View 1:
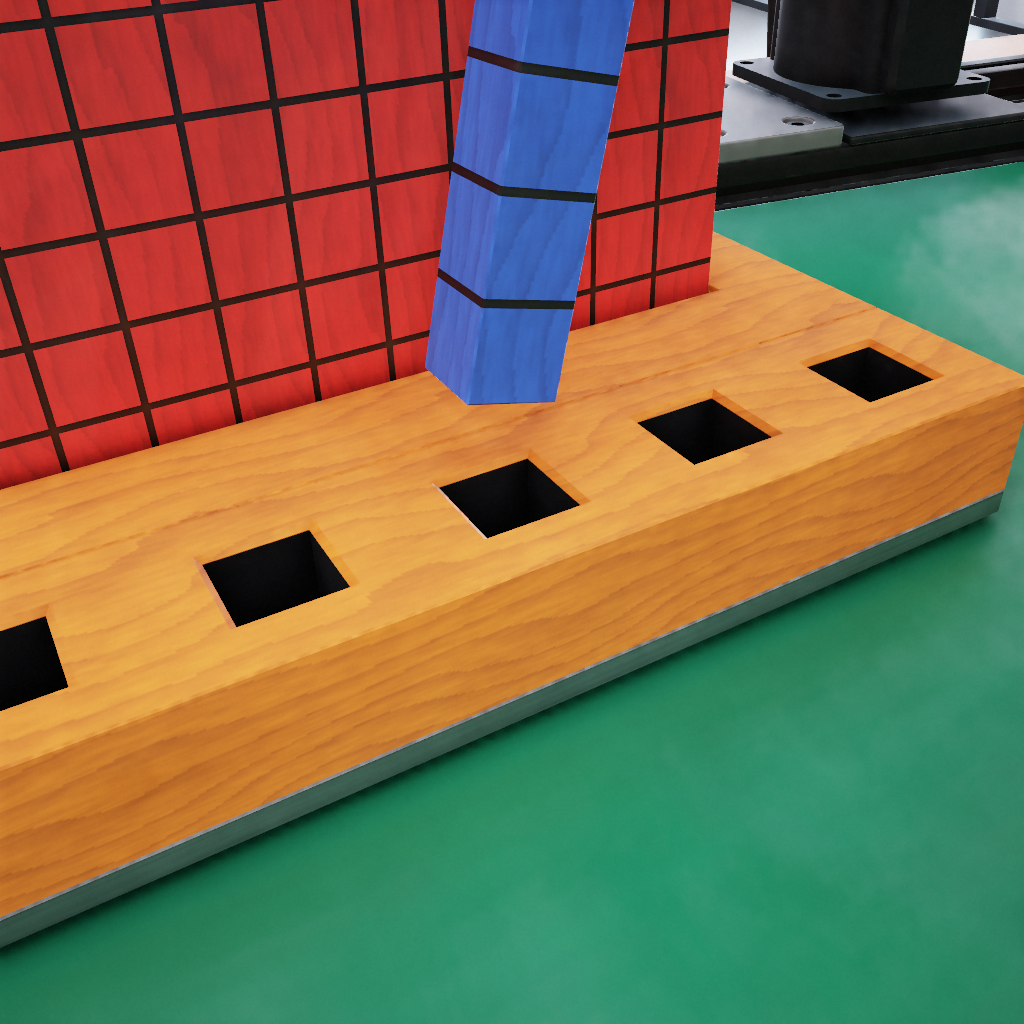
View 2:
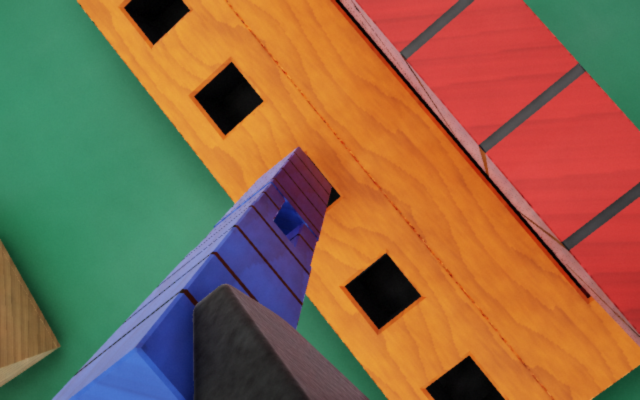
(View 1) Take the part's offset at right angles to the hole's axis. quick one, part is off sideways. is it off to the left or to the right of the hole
to the left
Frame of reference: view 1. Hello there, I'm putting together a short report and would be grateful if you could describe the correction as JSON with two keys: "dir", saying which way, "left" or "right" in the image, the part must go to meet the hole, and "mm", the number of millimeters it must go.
{"dir": "right", "mm": 2.2}
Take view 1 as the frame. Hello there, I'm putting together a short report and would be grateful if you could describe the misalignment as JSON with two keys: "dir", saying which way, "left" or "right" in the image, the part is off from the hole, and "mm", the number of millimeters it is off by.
{"dir": "left", "mm": 2.2}
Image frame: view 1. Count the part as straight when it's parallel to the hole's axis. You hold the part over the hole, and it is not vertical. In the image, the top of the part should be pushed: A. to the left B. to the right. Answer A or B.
A
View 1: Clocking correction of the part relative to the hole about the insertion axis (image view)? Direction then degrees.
CCW 2.0 deg
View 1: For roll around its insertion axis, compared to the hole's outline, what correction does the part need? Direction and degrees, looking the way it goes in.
Counterclockwise 2.0°
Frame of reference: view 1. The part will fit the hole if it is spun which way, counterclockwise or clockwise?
counterclockwise
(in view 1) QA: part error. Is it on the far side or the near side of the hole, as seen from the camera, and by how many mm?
Far side, 2.7 mm
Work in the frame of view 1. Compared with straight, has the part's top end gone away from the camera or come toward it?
Away
